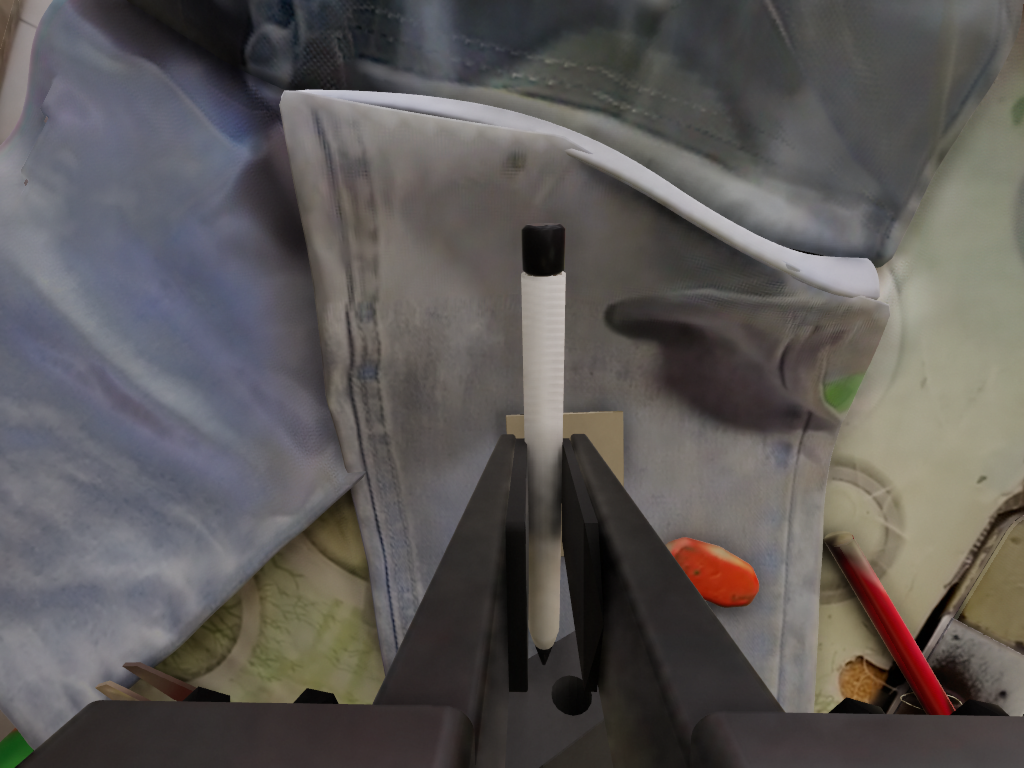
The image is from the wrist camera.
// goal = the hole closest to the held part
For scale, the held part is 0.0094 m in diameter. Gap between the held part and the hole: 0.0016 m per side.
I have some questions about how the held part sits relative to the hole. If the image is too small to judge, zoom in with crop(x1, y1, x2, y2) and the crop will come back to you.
crop(450, 550, 640, 740)
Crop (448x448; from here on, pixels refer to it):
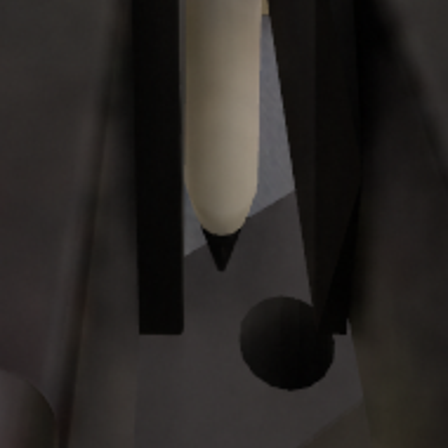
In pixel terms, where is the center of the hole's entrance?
(286, 341)
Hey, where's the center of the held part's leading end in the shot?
(221, 271)
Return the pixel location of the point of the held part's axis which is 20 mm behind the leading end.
(221, 169)
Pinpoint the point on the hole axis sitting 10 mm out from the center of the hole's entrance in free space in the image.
(288, 287)
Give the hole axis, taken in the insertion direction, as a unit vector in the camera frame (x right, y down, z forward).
[0.02, 0.94, 0.34]
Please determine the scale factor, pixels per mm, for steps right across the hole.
7.6
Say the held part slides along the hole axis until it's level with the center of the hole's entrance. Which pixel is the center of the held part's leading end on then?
(221, 291)
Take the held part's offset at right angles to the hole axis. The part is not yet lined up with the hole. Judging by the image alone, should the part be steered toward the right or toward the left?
Toward the right
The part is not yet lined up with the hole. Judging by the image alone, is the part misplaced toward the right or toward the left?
Toward the left
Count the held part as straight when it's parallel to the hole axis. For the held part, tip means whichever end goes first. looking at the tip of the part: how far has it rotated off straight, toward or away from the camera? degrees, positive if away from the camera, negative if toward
+3°
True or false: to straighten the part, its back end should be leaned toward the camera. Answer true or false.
false
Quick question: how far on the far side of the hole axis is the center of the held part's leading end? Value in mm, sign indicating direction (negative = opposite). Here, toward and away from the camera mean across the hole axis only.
6
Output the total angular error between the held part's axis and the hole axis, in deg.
3
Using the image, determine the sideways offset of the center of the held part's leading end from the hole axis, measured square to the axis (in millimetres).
11
